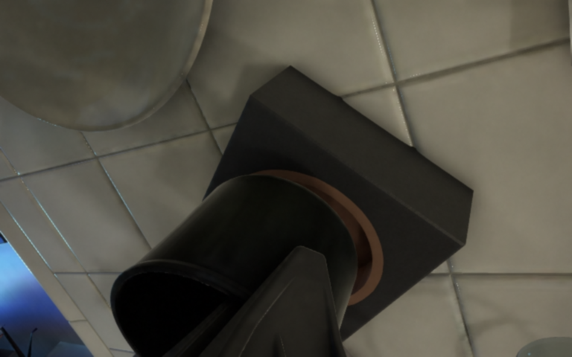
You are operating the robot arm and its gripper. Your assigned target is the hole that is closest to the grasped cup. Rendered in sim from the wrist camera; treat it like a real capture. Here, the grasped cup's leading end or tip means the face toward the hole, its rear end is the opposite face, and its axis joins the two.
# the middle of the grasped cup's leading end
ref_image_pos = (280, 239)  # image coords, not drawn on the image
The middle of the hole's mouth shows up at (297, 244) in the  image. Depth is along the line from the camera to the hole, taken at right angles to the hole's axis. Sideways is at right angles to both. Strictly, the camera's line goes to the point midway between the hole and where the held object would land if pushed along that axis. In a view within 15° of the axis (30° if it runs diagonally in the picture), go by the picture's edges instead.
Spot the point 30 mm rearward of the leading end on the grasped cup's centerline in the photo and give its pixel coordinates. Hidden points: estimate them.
(248, 288)
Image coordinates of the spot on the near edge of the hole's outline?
(330, 195)
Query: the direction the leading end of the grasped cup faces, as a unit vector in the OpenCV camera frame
[0.39, -0.51, 0.76]
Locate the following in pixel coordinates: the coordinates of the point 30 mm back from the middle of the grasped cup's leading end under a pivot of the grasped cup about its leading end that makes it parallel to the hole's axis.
(247, 288)
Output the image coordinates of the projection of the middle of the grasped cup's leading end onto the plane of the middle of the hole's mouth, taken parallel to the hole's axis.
(295, 218)
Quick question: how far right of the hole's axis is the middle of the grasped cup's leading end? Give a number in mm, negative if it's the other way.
-7.5
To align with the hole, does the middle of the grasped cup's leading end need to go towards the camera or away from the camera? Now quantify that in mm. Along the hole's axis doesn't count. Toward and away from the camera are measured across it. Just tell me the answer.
away, 13.9 mm
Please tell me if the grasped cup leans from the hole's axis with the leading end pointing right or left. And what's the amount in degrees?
left, 1°
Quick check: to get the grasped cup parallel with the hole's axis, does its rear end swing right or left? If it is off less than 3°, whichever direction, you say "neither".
neither
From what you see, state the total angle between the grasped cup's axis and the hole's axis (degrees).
1°
